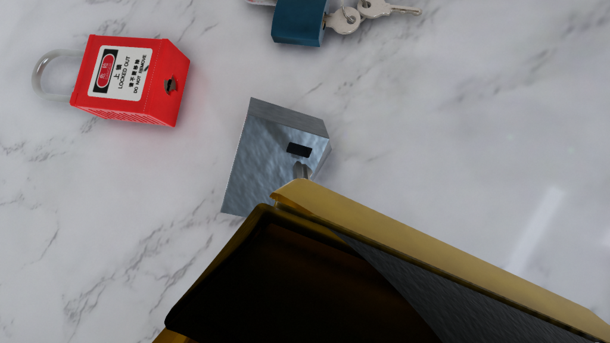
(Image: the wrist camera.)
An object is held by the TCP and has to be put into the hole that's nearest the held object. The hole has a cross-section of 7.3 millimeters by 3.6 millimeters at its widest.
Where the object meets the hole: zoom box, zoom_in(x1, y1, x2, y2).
zoom_in(250, 110, 350, 210)
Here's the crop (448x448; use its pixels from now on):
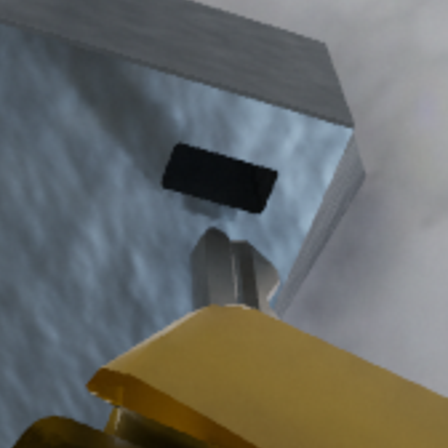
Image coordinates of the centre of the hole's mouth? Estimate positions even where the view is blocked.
[219, 179]
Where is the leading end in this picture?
[227, 241]
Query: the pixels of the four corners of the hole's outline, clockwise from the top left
[175, 141], [280, 171], [261, 215], [158, 187]
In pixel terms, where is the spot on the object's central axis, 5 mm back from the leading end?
[232, 282]
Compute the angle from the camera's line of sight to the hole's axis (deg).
28.8°
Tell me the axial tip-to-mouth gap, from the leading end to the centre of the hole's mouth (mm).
2 mm
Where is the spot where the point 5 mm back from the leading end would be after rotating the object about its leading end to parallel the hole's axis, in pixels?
[233, 282]
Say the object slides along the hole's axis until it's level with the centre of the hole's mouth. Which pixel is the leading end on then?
[224, 226]
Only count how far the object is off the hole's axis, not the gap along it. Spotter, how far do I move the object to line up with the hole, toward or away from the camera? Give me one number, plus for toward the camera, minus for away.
+4 mm
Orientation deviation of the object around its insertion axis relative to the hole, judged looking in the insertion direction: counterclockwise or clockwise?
clockwise
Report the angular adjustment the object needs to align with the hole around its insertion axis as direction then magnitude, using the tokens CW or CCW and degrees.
CCW 6.9
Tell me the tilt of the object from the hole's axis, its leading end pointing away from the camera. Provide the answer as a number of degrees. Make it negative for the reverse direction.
-0.3
